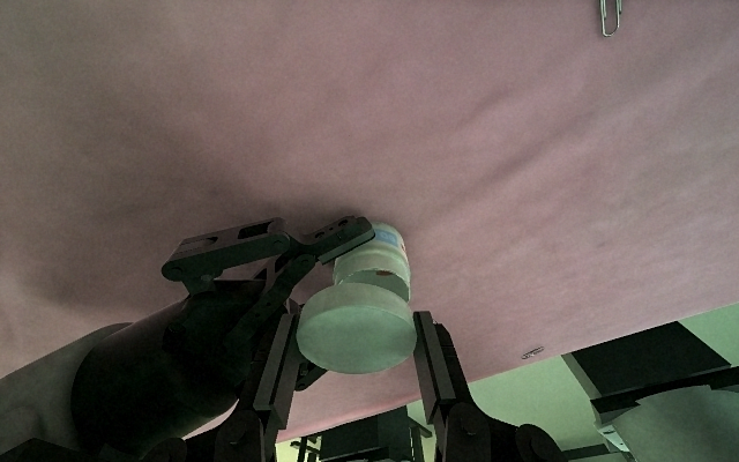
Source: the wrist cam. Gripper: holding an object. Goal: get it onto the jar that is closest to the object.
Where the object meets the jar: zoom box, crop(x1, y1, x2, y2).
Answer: crop(260, 210, 480, 430)
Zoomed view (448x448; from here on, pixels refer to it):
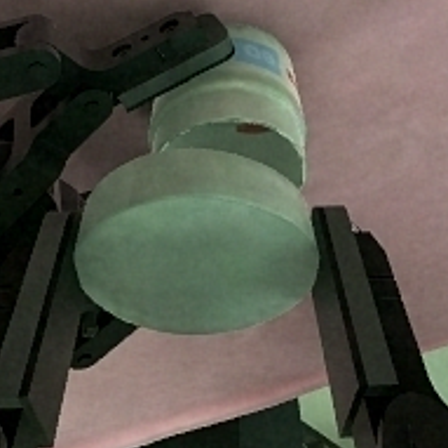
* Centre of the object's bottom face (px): (197, 223)
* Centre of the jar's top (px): (227, 176)
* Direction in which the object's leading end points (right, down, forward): [-0.02, -0.56, 0.83]
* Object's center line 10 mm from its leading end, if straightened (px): (195, 262)
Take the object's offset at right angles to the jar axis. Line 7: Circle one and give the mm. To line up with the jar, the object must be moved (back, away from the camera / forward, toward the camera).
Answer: Back, away from the camera, 7.9 mm
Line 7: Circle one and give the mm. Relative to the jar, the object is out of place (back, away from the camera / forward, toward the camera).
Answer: Forward, toward the camera, 7.9 mm
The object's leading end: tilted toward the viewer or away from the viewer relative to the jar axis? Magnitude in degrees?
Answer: 0°
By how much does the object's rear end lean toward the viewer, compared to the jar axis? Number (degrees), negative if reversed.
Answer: 0
